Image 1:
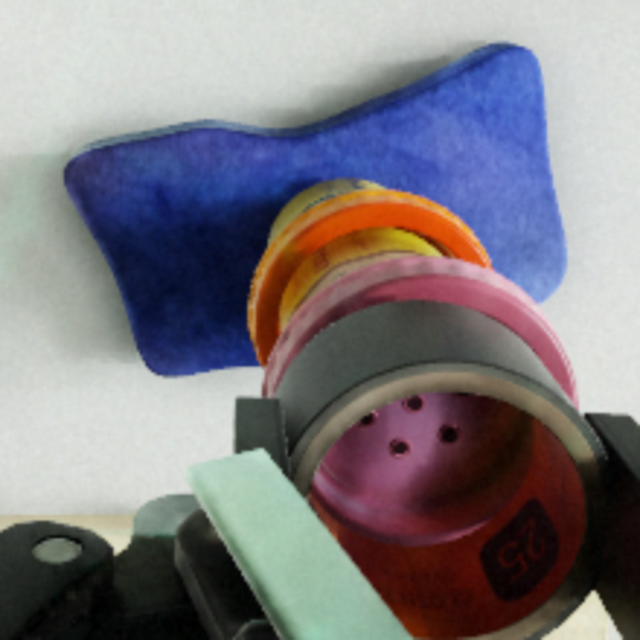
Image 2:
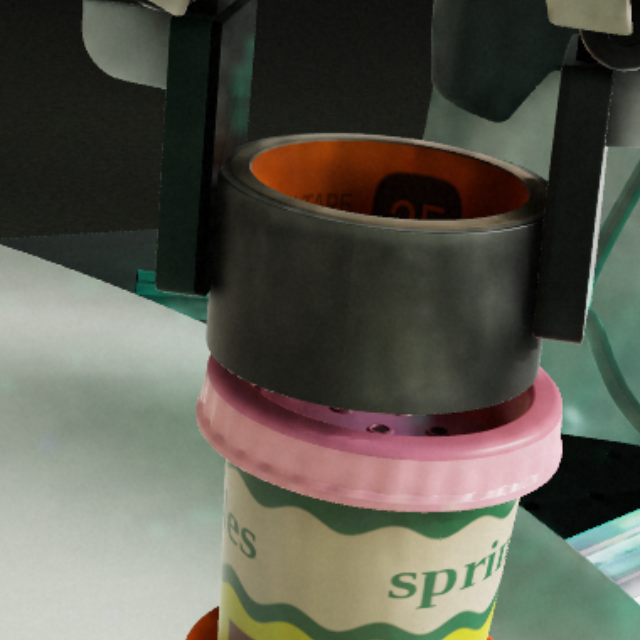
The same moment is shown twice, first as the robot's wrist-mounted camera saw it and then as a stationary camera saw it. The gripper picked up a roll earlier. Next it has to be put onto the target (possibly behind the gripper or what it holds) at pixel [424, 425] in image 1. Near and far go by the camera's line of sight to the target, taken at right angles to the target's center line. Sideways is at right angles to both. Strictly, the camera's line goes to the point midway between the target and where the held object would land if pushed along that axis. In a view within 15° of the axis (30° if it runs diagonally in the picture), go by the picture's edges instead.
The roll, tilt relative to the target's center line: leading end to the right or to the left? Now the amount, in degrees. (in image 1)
Right, 1°
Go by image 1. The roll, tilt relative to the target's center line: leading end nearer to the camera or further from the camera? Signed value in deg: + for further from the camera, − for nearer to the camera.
1
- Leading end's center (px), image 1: (413, 438)
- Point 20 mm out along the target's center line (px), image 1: (451, 483)
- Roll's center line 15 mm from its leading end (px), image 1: (431, 482)
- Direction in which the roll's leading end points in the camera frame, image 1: [0.03, -0.26, 0.96]
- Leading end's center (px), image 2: (373, 352)
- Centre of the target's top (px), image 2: (386, 370)
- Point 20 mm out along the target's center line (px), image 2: (403, 234)
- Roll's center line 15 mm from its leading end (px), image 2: (383, 250)
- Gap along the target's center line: 3 mm
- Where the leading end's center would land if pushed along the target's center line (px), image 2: (370, 370)
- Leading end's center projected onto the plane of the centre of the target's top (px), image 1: (410, 431)
